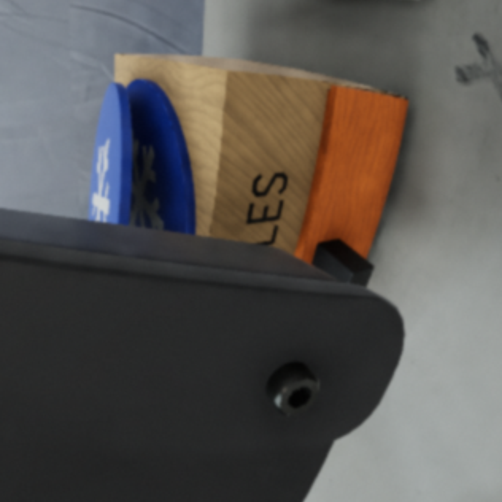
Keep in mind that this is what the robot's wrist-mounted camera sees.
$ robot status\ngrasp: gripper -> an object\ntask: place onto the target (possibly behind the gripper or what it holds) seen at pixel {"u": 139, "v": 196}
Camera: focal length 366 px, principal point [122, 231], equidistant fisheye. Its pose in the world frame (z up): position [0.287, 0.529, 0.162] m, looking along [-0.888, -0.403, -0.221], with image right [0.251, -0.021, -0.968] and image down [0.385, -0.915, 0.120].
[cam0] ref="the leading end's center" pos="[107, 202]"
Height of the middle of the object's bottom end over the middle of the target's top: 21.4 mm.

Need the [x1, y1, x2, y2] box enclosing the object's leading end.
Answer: [93, 83, 132, 323]
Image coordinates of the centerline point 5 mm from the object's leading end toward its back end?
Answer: [99, 202]
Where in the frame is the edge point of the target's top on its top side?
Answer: [127, 84]
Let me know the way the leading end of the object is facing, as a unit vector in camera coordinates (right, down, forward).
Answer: [0.98, 0.05, 0.18]
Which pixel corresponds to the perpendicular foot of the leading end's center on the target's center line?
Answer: [106, 199]
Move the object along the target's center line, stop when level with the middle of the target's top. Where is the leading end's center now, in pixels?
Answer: [139, 199]
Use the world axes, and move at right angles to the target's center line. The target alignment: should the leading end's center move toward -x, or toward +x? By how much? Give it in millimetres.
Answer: Unclear from this view: somewhere between 4 mm -x and 7 mm +x. A closer look or another angle would help.
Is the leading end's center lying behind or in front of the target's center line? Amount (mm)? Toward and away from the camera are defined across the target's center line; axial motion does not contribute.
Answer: Can't tell exactly from this view: somewhere between 5 mm in front and 11 mm behind. I'd look again from closer, or from another side.
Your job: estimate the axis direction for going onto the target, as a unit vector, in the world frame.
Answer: [0.00, 0.00, -1.00]
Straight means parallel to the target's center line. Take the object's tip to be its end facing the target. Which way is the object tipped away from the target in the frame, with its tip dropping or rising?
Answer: dropping
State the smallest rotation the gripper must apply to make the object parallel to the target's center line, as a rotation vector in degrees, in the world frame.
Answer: [8, 6, 0]
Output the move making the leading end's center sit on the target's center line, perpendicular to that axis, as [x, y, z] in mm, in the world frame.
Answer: [-1.0, 1.6, 0.0]
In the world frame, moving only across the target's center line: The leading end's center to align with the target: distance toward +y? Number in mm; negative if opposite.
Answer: 2
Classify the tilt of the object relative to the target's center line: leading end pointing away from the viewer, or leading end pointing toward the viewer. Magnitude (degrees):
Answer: 3° toward
